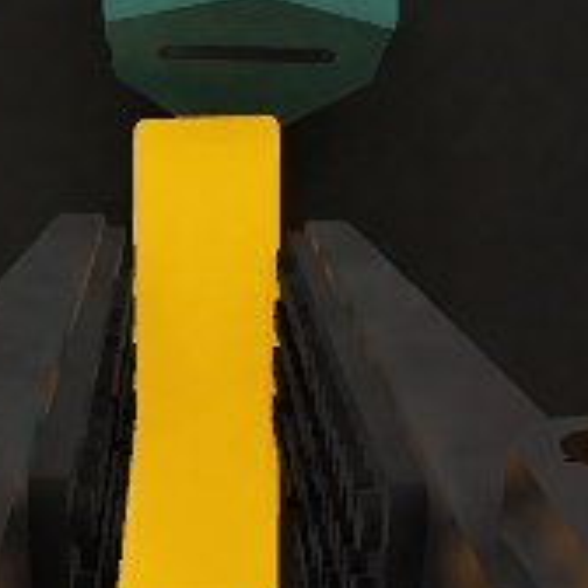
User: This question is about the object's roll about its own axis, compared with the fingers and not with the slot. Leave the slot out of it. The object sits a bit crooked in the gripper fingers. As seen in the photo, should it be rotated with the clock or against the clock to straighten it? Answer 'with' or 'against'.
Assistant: with
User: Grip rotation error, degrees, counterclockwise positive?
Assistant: +9.4°
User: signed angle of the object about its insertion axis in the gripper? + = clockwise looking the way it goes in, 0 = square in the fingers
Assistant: -9.4°
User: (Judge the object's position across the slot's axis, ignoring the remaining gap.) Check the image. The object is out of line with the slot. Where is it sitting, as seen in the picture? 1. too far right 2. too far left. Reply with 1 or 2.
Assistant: 2
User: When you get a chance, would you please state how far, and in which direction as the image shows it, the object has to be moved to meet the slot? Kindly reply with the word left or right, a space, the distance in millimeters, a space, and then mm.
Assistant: right 4 mm
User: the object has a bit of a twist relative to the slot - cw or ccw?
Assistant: ccw
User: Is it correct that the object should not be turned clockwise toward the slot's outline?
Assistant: No
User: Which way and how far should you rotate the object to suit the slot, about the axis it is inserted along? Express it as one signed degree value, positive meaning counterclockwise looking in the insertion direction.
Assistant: -9.3°
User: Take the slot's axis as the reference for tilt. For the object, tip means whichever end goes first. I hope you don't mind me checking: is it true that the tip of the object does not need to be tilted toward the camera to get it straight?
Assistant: No
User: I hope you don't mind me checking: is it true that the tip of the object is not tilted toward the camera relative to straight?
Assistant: Yes
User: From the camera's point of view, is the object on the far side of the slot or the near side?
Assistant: The far side
